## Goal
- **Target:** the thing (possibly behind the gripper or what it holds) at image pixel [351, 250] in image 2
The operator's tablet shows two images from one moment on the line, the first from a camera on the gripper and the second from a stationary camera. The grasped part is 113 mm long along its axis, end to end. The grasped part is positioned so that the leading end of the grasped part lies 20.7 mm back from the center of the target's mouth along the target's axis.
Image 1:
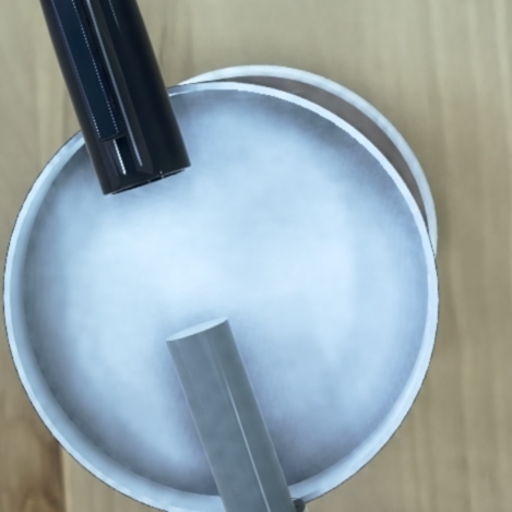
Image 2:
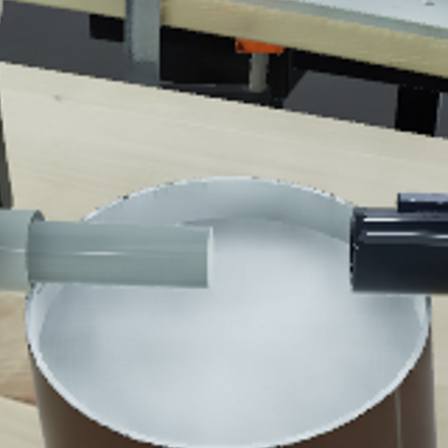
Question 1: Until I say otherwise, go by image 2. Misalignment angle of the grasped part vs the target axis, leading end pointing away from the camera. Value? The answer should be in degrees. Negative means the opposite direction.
1

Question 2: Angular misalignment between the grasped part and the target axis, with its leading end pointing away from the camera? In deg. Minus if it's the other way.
1

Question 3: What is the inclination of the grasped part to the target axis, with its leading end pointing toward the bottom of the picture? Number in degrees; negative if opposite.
0

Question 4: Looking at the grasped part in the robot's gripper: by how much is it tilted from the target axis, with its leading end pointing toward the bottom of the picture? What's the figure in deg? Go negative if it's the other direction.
0

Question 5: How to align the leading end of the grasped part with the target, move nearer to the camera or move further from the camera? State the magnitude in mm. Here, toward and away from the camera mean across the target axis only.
1.9 mm nearer
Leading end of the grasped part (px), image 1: [196, 328]
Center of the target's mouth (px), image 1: [148, 182]
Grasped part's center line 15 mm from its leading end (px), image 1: [234, 434]
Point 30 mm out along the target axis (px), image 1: [220, 398]
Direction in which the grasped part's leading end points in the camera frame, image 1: [-0.33, -0.94, 0.03]
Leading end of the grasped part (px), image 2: [210, 258]
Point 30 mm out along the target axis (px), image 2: [147, 244]
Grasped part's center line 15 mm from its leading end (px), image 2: [111, 254]
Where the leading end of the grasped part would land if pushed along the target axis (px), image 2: [350, 262]
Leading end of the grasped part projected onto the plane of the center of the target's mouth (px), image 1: [147, 183]

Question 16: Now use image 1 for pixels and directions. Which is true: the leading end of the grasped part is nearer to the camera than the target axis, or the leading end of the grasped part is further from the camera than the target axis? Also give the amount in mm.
2.5 mm further

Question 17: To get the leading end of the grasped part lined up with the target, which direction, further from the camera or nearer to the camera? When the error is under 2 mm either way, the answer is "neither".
Nearer

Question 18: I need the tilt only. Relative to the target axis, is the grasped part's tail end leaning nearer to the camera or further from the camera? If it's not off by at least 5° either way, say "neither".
neither

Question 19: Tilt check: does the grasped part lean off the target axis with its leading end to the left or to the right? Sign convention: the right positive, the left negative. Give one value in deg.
-1
